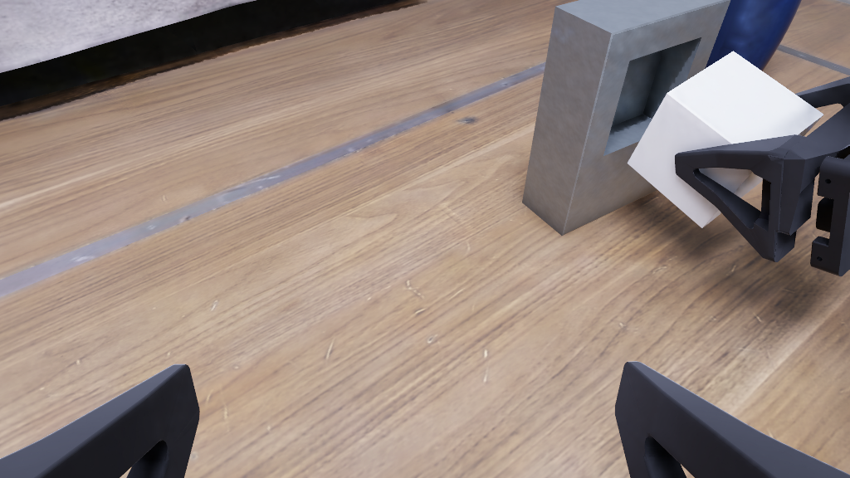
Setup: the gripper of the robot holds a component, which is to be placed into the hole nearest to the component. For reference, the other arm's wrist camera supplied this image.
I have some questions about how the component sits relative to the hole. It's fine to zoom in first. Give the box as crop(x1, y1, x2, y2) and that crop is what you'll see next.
crop(480, 0, 750, 270)
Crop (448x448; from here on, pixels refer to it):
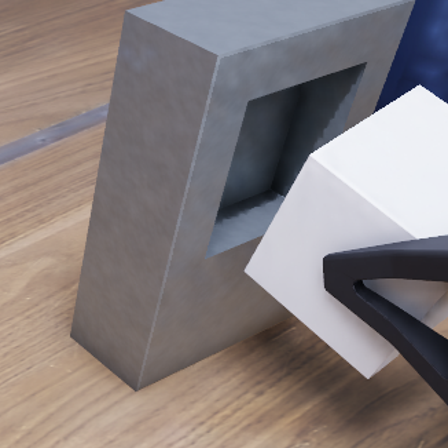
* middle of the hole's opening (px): (283, 163)
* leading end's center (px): (327, 182)
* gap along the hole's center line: 24 mm
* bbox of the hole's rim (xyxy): [204, 61, 367, 259]
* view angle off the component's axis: 76°
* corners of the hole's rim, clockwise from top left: (248, 100), (367, 61), (313, 214), (204, 259)
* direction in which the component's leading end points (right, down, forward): [-0.60, -0.70, 0.38]

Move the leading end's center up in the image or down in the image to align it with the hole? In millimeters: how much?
1 mm down

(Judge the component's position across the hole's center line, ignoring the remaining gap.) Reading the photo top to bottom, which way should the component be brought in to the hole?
Toward the bottom
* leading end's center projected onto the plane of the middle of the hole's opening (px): (280, 156)

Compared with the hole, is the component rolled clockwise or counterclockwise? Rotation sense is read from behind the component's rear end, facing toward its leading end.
counterclockwise

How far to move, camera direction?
5 mm away from the camera.

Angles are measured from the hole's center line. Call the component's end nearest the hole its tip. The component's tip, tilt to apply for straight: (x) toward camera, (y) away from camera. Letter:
y

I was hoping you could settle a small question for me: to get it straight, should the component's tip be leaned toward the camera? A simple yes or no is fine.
No
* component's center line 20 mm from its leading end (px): (367, 213)

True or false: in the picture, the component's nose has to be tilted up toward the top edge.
False
